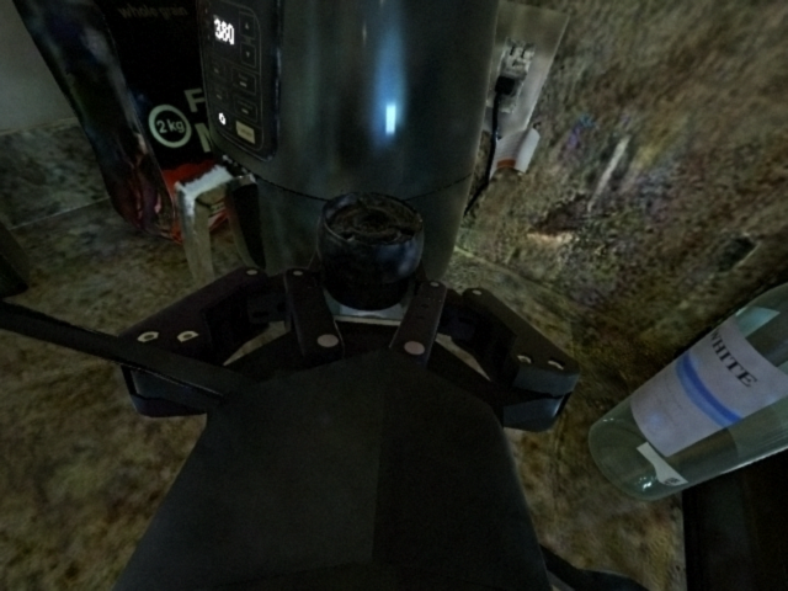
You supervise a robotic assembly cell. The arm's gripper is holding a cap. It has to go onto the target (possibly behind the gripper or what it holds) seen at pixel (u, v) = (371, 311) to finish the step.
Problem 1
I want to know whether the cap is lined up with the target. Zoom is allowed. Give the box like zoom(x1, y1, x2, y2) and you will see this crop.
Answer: zoom(200, 150, 440, 390)
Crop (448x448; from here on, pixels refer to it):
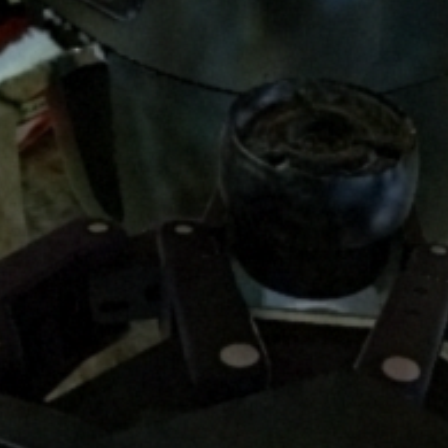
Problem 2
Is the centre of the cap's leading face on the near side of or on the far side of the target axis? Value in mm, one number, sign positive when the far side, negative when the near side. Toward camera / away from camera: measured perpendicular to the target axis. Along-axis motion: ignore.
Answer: -5.8
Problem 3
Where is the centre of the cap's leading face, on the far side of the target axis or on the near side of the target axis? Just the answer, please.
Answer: Near side
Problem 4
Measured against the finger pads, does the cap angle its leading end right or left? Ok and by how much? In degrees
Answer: 0°
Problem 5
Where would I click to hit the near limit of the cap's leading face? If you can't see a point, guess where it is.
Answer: (304, 302)
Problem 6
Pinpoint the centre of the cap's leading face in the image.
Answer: (312, 246)
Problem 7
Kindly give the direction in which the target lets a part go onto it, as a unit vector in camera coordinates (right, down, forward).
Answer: [-0.14, 0.71, 0.69]
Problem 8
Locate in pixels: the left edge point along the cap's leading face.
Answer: (234, 236)
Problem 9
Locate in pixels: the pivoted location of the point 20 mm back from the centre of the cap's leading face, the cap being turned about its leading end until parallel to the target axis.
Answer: (318, 193)
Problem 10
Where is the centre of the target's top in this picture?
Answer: (321, 300)
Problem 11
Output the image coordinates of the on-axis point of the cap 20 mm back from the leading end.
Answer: (317, 193)
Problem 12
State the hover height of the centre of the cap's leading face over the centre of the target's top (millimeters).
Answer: 29.9 mm
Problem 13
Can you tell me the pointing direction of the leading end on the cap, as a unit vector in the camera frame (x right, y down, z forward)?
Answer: [-0.13, 0.71, 0.69]
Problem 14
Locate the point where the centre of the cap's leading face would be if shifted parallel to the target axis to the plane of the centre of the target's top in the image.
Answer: (304, 311)
